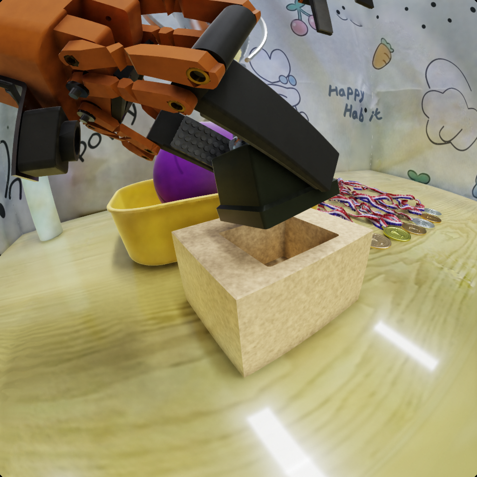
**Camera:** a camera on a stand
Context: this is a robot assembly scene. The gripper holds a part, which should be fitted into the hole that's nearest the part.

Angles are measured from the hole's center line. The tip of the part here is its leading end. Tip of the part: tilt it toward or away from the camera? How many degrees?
Away, 4°
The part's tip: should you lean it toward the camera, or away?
away
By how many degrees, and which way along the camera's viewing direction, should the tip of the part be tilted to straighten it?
4° away from the camera
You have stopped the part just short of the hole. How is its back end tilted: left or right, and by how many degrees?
Left, 14°
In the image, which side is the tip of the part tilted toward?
Right
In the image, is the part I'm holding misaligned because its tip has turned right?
Yes
